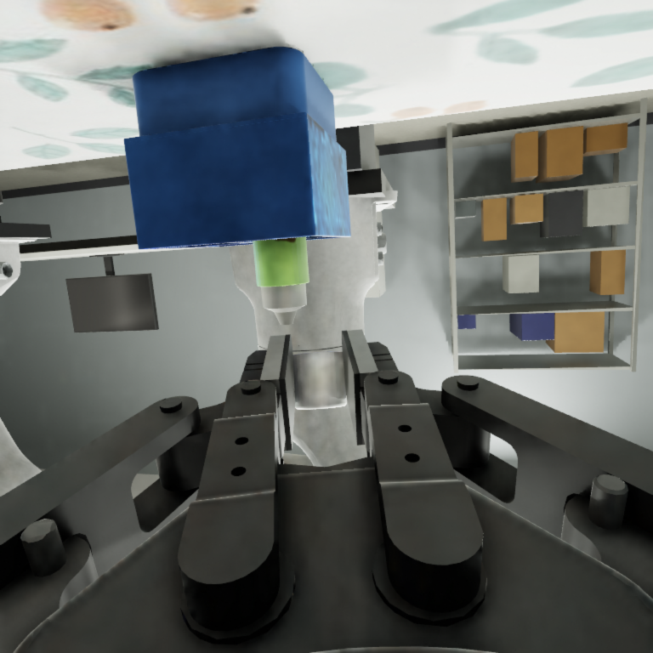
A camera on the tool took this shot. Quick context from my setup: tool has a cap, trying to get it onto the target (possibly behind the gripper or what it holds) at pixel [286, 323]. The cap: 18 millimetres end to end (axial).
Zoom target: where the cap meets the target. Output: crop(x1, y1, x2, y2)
crop(250, 310, 380, 440)
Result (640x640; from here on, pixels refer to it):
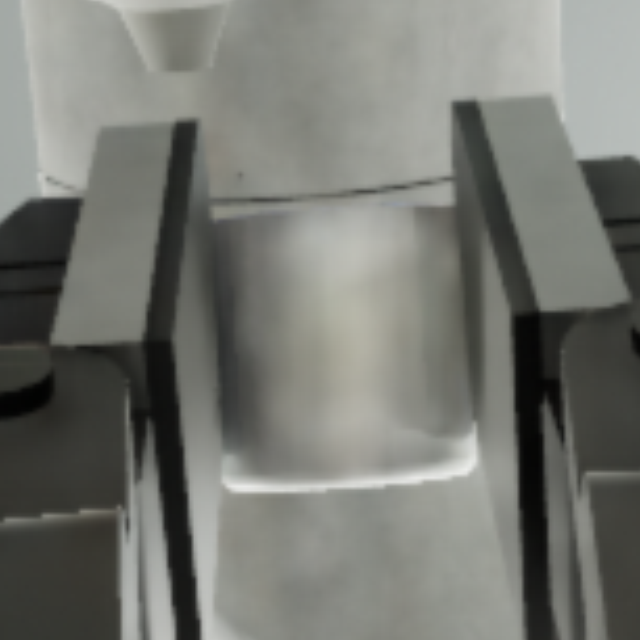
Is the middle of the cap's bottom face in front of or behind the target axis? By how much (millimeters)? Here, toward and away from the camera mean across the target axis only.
2 mm in front
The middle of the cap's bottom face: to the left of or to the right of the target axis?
Right
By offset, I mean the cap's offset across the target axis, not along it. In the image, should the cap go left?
Yes
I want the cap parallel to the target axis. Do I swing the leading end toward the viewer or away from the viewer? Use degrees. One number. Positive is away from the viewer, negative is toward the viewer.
-16
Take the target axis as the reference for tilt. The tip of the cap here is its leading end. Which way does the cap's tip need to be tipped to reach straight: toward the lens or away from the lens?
Toward the lens, by 16°.
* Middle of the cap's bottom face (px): x=331, y=215
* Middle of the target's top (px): x=180, y=67
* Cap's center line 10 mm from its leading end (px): x=341, y=359
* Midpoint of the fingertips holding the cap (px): x=338, y=282
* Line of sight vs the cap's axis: 86°
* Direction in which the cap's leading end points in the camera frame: [-0.07, -0.99, 0.12]
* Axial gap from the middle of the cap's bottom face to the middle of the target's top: 11 mm
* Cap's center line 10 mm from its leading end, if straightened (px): x=341, y=353
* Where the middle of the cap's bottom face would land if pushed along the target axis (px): x=319, y=61
